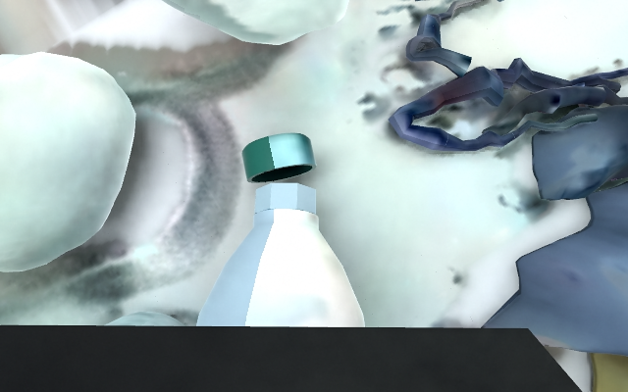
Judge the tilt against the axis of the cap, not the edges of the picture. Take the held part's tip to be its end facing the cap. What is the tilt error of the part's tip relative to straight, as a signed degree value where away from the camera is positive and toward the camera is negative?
+13°
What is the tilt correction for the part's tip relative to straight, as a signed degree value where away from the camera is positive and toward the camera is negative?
-13°
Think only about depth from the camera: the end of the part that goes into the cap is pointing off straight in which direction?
Away from the camera
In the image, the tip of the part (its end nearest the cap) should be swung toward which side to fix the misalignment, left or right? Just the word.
left
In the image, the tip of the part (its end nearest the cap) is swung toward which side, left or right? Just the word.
right
